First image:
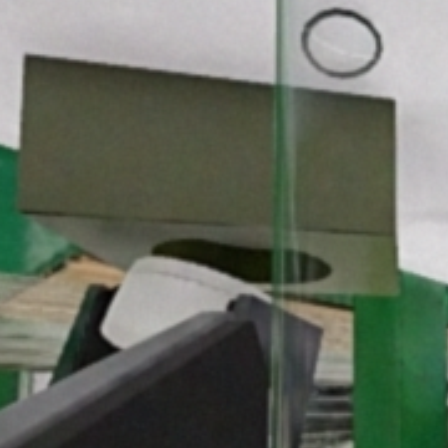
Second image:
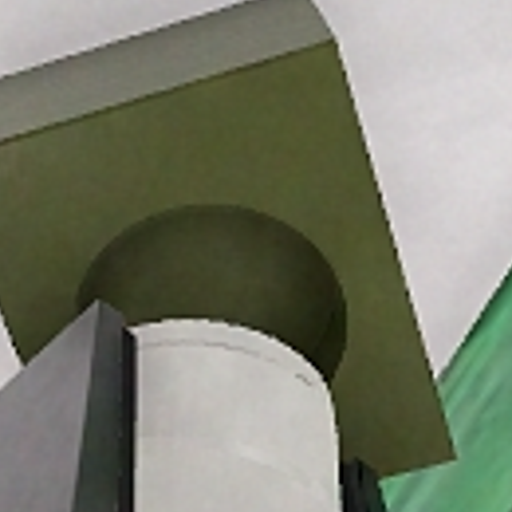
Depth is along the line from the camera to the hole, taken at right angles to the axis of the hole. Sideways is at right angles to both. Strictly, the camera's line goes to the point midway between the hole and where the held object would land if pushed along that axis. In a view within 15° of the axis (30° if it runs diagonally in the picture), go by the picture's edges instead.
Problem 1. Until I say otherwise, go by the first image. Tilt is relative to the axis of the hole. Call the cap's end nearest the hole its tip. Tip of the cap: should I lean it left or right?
Left.
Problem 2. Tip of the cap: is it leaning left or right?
Right.
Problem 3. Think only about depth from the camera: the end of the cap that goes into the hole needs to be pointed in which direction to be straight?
Toward the camera
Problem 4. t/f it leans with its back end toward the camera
true
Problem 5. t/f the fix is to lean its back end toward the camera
false
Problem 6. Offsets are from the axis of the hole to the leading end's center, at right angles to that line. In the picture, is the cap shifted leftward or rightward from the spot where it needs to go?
It's shifted leftward.
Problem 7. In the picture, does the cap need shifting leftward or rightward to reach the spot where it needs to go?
It needs shifting rightward.
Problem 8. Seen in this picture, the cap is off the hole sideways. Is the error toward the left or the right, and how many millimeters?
Toward the left, 6.1 mm
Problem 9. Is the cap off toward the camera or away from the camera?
toward the camera
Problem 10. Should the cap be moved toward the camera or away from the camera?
away from the camera
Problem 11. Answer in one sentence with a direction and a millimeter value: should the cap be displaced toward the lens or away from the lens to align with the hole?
It should be displaced 2.3 mm away from the lens.
